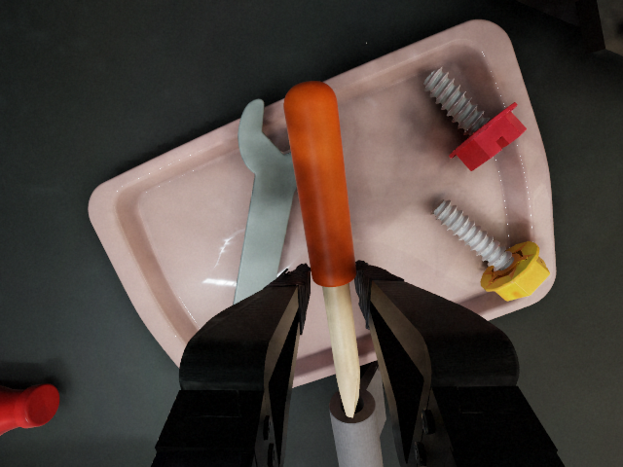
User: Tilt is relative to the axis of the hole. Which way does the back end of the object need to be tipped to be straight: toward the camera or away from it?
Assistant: The back end needs to be tipped away from the camera.

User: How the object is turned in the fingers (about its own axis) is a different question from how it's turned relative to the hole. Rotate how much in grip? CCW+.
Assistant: +19.9°

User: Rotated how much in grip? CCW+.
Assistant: -19.9°

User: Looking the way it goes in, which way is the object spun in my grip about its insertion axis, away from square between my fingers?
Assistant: Clockwise

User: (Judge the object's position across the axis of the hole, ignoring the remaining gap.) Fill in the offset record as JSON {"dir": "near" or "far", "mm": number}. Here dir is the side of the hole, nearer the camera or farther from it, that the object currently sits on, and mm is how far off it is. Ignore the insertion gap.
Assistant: {"dir": "near", "mm": 5.7}

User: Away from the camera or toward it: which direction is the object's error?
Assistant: Toward the camera.

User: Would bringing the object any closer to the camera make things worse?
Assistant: Yes
